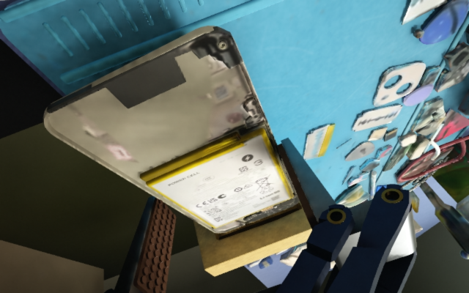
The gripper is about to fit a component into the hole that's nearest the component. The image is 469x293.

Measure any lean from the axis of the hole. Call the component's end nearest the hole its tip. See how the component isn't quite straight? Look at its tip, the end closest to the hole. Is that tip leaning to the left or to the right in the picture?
Right

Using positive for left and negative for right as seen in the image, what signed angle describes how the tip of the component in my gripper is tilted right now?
-10°

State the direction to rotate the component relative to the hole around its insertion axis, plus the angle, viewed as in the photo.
counterclockwise, 3°

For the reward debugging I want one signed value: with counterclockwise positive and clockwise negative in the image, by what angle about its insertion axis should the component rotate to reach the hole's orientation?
3°

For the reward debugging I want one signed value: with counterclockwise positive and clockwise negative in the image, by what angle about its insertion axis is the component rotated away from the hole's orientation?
-3°
